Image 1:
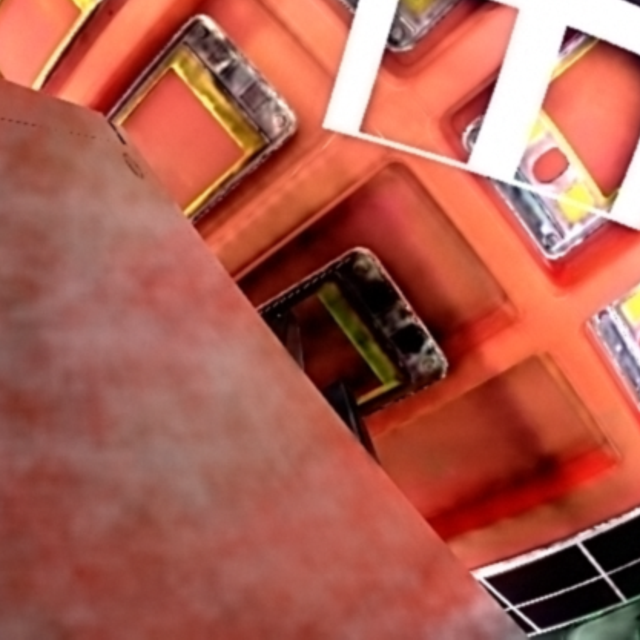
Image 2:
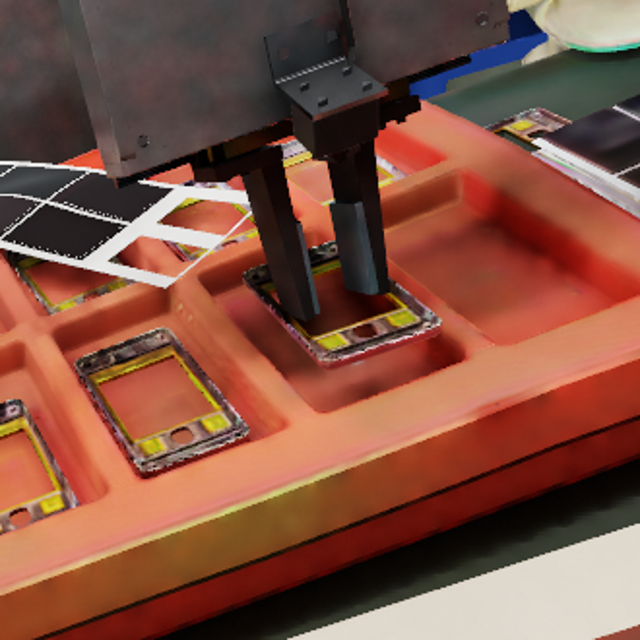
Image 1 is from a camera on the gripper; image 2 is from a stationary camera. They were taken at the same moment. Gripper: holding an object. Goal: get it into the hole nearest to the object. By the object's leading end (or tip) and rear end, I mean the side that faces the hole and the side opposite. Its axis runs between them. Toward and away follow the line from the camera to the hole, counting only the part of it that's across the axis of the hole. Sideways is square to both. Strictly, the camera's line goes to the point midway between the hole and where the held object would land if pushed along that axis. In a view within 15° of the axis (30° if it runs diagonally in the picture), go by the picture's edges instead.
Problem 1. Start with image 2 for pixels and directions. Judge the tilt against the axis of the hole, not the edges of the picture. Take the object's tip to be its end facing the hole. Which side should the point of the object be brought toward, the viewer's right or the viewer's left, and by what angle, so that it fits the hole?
The viewer's left, 3°
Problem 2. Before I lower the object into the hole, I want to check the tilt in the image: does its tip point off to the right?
Yes
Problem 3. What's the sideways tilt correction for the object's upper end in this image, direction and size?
Right, 3°
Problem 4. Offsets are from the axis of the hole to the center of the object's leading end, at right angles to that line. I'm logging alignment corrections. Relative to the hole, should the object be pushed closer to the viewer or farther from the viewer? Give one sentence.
It should be pushed farther from the viewer.
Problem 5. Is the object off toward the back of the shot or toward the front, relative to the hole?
Toward the front
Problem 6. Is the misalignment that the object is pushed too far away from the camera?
No
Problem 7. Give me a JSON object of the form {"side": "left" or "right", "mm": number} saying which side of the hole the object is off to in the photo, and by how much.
{"side": "right", "mm": 6.7}
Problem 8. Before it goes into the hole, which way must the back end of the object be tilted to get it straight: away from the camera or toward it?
The back end must be tilted 4° toward the camera.
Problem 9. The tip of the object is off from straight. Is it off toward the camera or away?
toward
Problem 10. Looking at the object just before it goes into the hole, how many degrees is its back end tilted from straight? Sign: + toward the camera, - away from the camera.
-4°
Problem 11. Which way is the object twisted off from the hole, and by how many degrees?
Clockwise, 5°
